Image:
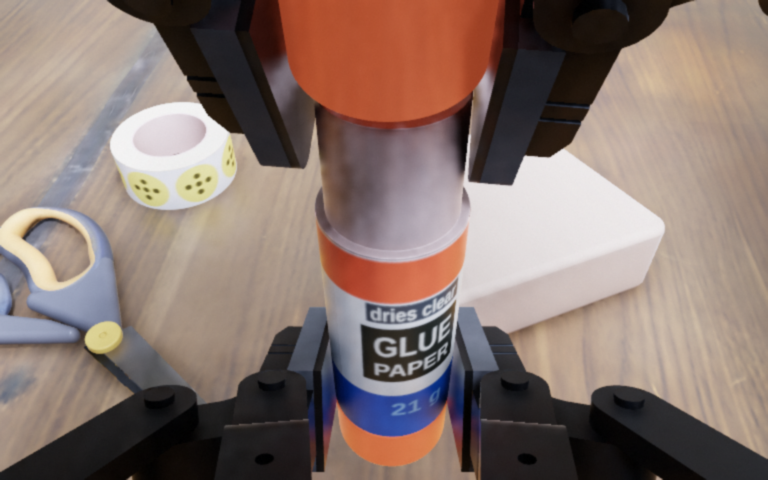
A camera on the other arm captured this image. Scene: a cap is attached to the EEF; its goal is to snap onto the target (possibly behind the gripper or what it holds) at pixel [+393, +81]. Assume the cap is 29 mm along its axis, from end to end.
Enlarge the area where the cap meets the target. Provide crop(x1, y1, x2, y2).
crop(220, 0, 570, 350)
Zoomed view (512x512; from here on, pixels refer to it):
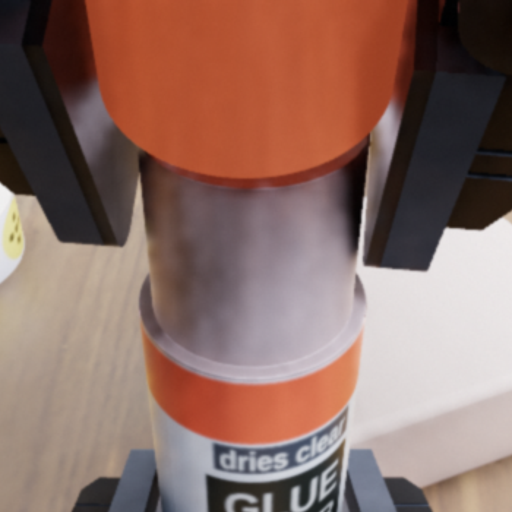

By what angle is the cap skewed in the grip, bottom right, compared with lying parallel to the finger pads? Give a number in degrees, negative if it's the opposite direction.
0

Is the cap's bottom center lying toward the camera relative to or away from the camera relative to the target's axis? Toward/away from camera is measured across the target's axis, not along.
Toward

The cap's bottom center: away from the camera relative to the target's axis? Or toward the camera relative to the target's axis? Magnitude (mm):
Toward, 4.4 mm

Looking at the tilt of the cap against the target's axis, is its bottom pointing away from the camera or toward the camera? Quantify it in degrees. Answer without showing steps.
Away, 12 degrees

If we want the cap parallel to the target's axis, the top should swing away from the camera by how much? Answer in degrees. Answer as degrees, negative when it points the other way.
12

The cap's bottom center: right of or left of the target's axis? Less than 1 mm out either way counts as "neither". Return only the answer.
neither

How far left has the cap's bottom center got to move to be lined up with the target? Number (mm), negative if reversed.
-0.7

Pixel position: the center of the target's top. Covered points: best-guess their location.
(253, 119)

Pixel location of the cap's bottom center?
(246, 69)

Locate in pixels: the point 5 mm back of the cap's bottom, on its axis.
(246, 24)

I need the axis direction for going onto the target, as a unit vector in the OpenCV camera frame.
[0.01, 0.70, 0.71]

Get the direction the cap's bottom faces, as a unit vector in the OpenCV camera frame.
[0.00, 0.53, 0.85]

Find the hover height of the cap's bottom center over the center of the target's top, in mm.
7.9 mm

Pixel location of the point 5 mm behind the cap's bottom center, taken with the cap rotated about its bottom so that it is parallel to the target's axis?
(246, 17)

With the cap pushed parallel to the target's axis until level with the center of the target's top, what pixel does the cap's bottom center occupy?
(246, 143)
